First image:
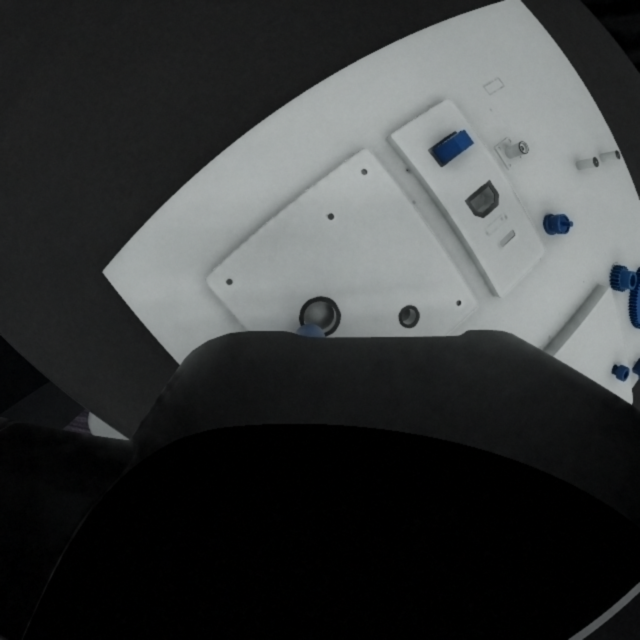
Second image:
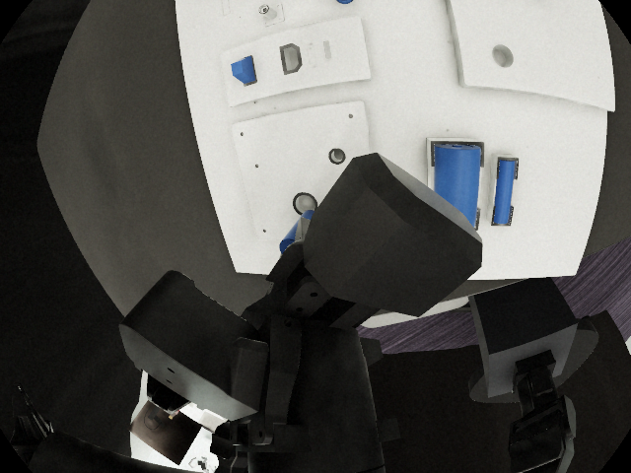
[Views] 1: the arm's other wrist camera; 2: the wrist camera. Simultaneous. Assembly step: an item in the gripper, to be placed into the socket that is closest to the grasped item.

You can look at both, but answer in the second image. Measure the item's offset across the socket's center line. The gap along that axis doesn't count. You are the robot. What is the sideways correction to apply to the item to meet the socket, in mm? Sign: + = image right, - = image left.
-6.0 mm
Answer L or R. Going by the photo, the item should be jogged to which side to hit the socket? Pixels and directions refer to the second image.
L
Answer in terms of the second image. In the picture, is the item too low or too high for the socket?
It's too low in the picture.
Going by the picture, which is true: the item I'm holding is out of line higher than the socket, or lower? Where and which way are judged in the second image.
lower
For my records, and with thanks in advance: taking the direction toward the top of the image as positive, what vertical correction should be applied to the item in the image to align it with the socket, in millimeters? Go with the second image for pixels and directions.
+10.3 mm
